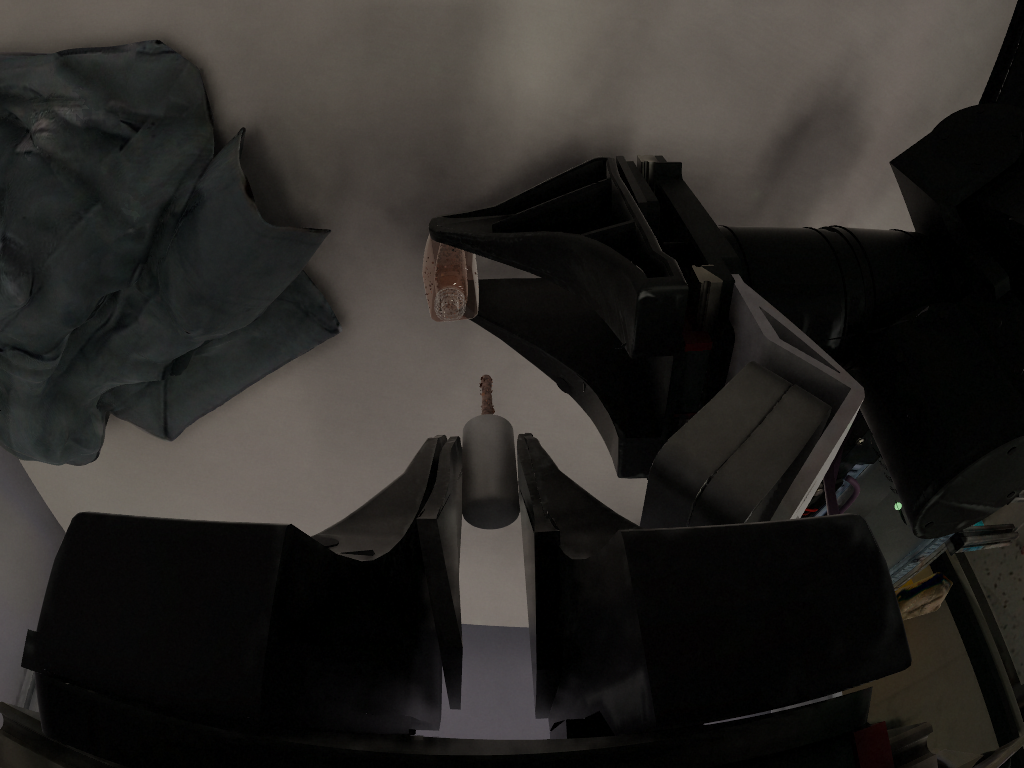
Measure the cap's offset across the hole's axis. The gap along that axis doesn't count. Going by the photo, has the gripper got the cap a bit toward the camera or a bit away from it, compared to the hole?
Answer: A bit away from the camera, 3 mm.

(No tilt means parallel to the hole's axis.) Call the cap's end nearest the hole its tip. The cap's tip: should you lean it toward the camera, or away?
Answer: toward

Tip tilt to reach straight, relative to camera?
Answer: 1.6° toward the camera.

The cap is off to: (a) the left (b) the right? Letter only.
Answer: b

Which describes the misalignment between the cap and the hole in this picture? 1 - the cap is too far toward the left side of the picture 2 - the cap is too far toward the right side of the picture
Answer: 2

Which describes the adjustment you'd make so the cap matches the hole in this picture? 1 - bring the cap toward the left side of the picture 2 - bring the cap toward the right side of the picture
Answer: 1
